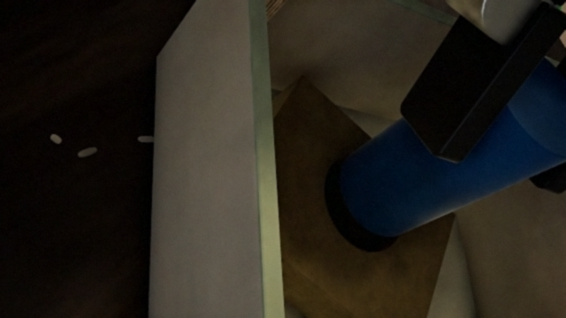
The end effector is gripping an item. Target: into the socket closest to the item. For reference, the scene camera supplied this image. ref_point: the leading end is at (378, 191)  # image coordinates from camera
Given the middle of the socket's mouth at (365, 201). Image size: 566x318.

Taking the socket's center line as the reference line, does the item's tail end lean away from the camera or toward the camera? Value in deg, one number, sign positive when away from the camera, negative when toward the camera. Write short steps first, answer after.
Leading end at (378, 191)
50 mm back along its center line: (508, 117)
If it were straight, that would be at (519, 130)
The difference has a component of 3.4 px toward the camera
At about 2.14 px/mm, that's 3.4 / 2.14 = 1.6 mm
Its tail end leans asin(1.6 / 50) = 2° that way, so its leading end points away from the camera
Answer: -2

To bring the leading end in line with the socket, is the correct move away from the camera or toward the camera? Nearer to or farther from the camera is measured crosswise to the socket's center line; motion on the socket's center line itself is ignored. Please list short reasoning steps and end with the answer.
Leading end at (378, 191), socket at (365, 201)
Gap along the axis ≈ 3.7 mm
Pushed straight in, it lands at (370, 194)
Its miss has a component of 7.4 px away from the camera
Scale that way ≈ 2.23 px/mm
Offset = 7.4 / 2.23 = 3.3 mm
Answer: toward

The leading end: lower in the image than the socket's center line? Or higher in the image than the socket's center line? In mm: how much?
higher, 1.3 mm

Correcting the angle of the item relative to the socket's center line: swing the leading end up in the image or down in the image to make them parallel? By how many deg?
up, 4°

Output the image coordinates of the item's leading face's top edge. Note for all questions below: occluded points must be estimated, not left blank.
(357, 150)

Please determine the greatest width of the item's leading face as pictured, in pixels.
95 px

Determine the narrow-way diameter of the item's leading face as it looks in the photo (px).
67 px

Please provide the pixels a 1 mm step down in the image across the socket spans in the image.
3.2

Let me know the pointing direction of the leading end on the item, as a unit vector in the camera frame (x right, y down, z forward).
[-0.48, 0.40, 0.78]

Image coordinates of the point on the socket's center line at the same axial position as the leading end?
(373, 198)
